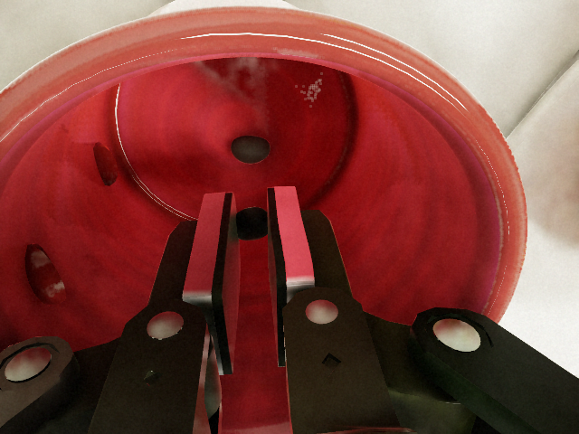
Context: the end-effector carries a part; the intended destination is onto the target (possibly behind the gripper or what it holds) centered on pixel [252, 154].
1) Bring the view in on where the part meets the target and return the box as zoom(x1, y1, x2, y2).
zoom(190, 120, 340, 270)
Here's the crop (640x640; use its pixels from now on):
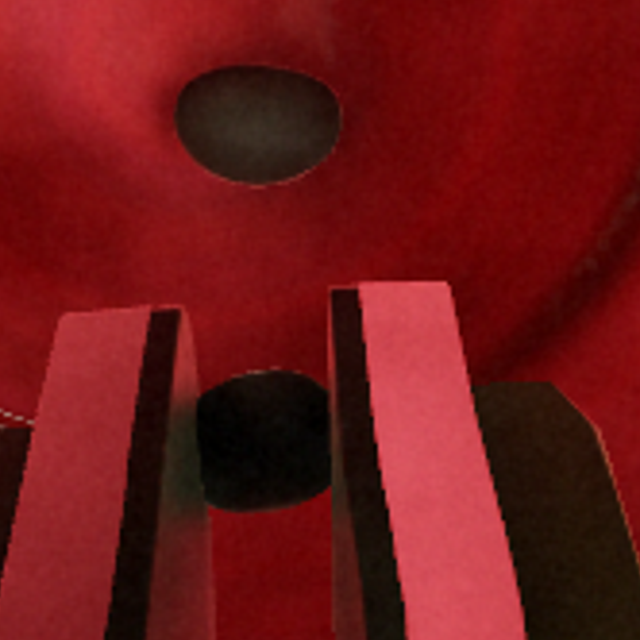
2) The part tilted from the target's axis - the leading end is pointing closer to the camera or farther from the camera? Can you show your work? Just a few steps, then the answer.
If it were straight, the part would be seen about 34° from end-on
It's seen about 42° from end-on
Its rear end leans 42 - 34 = 8° farther from the camera, so its leading end points closer to the camera
Final answer: Closer
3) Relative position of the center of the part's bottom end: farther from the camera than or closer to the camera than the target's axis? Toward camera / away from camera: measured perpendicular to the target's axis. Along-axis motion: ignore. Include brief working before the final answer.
Leading end at (262, 418), target at (264, 145)
Gap along the axis ≈ 32.3 mm
Pushed straight on, it lands at (233, 176)
Its miss has a component of 26.5 px farther from the camera
Scale that way ≈ 12.46 px/mm
Offset = 26.5 / 12.46 = 2.1 mm
Final answer: Farther
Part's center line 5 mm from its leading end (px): (268, 478)
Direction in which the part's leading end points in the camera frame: [-0.14, -0.67, 0.73]
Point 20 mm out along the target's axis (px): (285, 280)
